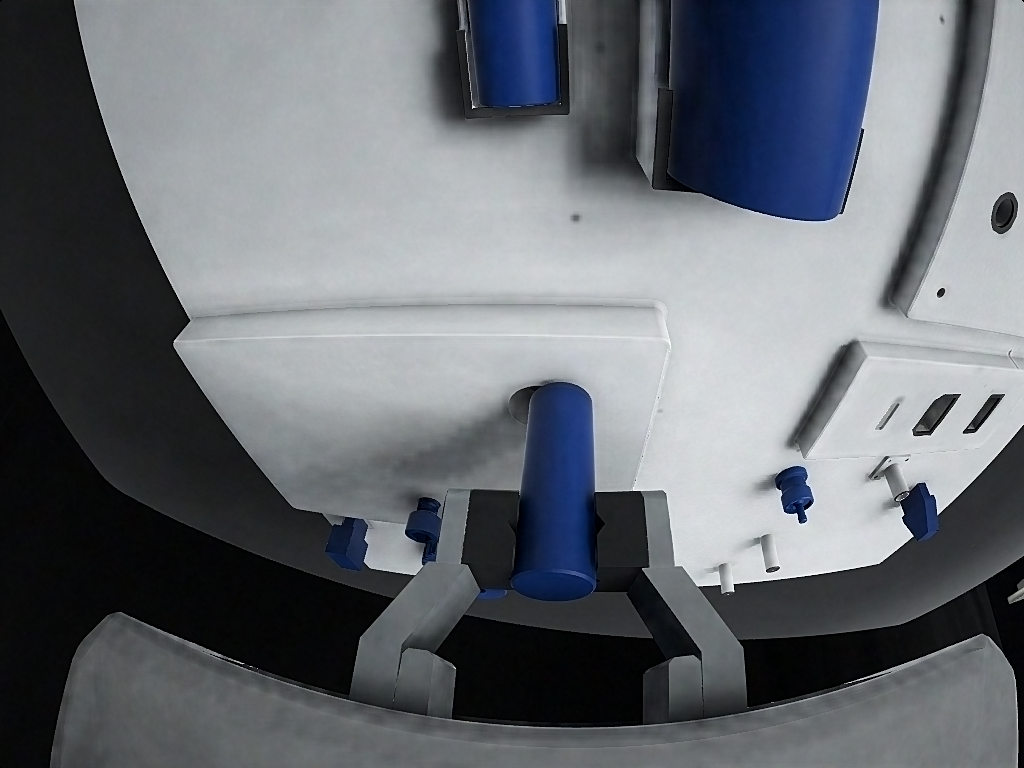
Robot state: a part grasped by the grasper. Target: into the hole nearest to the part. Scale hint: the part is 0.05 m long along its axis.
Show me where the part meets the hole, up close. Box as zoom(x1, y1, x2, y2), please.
zoom(370, 280, 690, 600)
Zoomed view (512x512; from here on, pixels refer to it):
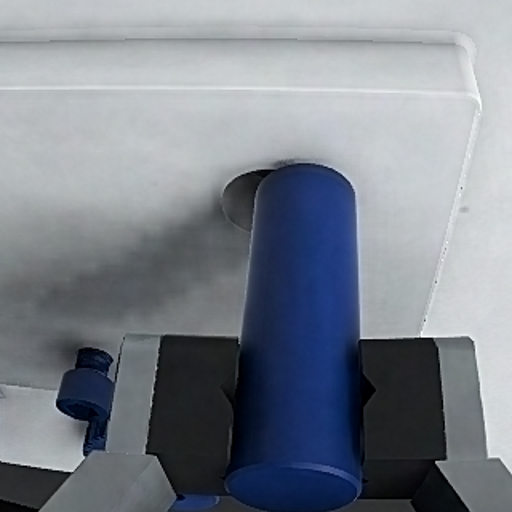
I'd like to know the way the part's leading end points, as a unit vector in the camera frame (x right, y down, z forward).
[0.10, -0.67, 0.74]
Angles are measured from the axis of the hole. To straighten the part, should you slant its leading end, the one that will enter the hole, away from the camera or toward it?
toward
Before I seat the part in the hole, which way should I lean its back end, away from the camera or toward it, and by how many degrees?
Away from the camera, by 4 degrees.
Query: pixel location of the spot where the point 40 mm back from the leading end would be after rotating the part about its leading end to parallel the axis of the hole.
(296, 429)
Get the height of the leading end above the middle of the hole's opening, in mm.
2 mm
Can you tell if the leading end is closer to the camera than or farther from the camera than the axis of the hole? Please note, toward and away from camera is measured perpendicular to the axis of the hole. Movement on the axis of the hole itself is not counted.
Closer
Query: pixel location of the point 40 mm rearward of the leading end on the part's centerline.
(296, 421)
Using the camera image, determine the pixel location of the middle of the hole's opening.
(271, 205)
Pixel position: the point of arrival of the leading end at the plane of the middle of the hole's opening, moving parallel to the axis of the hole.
(305, 190)
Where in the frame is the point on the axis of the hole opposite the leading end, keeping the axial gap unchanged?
(270, 213)
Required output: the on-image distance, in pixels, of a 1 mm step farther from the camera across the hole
3.9
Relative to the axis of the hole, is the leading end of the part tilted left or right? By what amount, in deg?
0°
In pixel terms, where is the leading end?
(305, 198)
